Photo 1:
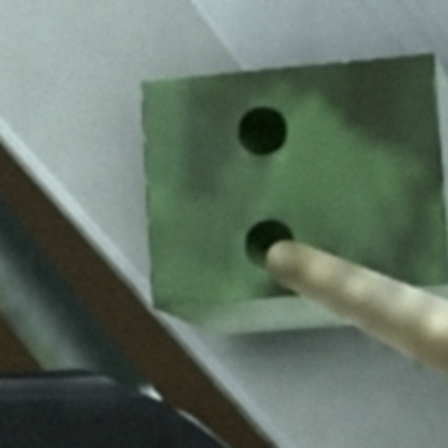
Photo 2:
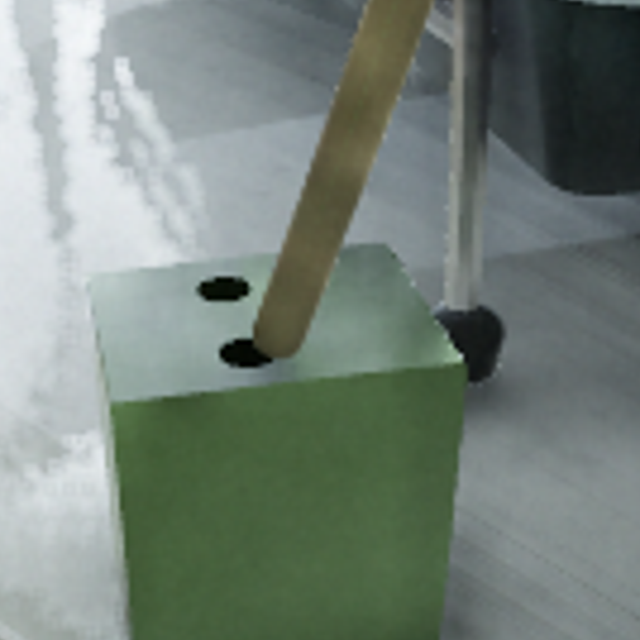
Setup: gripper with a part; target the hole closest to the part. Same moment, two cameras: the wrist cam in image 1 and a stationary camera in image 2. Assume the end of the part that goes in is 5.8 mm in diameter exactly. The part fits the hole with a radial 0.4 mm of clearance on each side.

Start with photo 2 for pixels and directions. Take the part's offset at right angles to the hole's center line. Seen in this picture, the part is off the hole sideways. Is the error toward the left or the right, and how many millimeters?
Toward the right, 2.8 mm
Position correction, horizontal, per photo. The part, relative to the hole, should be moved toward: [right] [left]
Left
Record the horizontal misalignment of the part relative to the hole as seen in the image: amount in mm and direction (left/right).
2.8 mm right
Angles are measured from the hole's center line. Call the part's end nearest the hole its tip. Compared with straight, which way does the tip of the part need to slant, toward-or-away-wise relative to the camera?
Toward the camera
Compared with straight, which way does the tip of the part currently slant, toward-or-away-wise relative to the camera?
Away from the camera
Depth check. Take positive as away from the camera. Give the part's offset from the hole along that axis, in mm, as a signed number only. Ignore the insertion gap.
-2.2
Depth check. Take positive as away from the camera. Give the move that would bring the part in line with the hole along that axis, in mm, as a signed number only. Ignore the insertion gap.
+2.2
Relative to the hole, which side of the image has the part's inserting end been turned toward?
Left
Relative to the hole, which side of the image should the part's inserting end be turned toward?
Right
